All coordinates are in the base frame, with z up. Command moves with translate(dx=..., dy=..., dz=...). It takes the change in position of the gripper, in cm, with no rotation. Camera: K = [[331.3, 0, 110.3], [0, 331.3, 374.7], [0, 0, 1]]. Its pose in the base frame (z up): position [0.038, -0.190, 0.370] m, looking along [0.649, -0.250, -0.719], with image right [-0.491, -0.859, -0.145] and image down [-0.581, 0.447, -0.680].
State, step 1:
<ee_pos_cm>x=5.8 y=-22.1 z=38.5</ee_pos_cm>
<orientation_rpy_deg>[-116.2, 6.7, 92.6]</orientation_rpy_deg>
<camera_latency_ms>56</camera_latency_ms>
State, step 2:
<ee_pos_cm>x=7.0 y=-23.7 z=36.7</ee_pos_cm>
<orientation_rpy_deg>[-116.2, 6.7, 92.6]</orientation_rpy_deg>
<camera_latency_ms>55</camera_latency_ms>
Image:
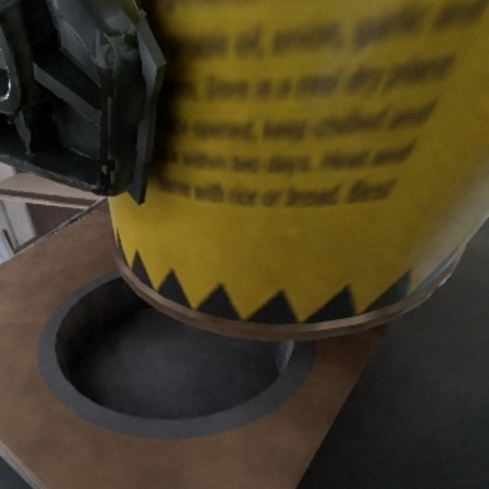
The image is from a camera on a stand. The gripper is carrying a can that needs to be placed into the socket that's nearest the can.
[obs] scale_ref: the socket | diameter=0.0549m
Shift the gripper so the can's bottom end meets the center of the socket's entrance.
translate(dx=1.2, dy=1.3, dz=-2.3)

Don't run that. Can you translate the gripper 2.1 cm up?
translate(dx=0.0, dy=0.0, dz=2.1)

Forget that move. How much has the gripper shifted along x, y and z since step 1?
x=1.2 y=-1.6 z=-1.8

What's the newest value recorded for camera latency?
55 ms
